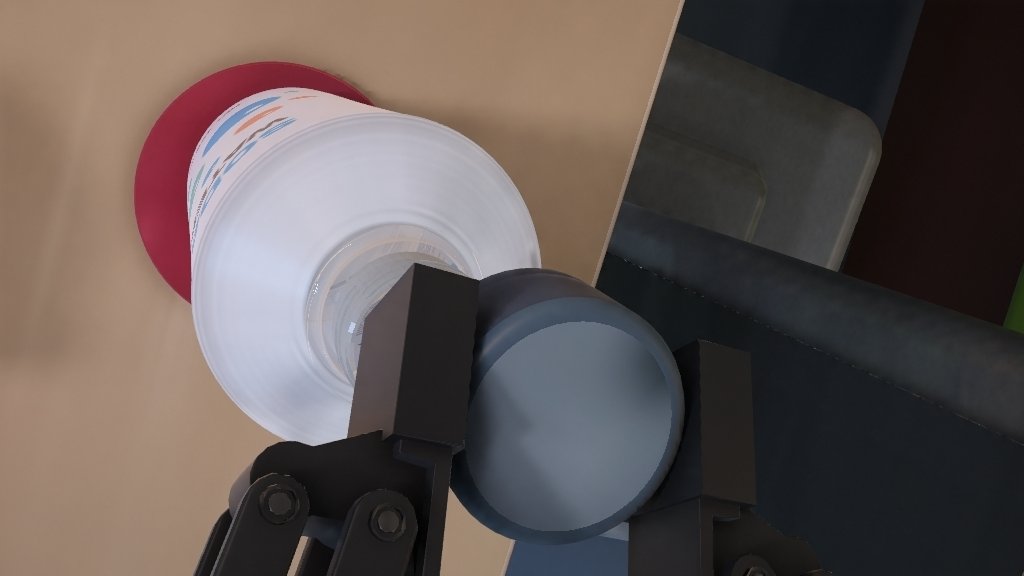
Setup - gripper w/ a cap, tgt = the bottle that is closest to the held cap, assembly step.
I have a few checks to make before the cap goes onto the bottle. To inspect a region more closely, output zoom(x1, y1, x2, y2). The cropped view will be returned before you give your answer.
zoom(200, 66, 710, 576)
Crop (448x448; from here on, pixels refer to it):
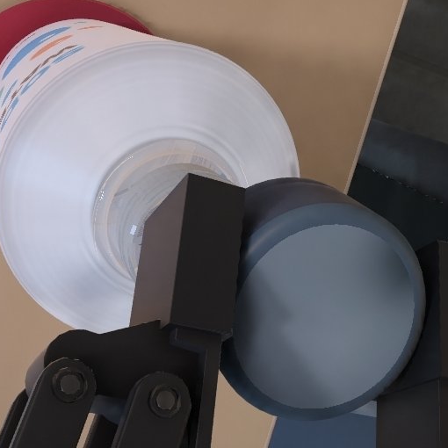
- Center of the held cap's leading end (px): [283, 277]
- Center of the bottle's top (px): [198, 248]
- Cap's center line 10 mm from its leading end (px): [306, 299]
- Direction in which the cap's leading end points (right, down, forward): [-0.30, -0.21, 0.93]
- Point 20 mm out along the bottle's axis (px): [229, 284]
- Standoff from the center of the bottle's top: 25 mm
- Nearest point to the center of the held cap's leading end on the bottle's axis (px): [238, 295]
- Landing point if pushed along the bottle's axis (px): [237, 233]

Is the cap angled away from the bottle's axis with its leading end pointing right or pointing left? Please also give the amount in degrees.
0.8 deg right

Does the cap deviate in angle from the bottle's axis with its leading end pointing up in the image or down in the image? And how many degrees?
0.8 deg down

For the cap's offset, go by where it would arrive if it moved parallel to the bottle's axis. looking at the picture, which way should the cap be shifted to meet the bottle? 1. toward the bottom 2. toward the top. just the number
1

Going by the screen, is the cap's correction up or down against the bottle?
The correction is down on the screen.
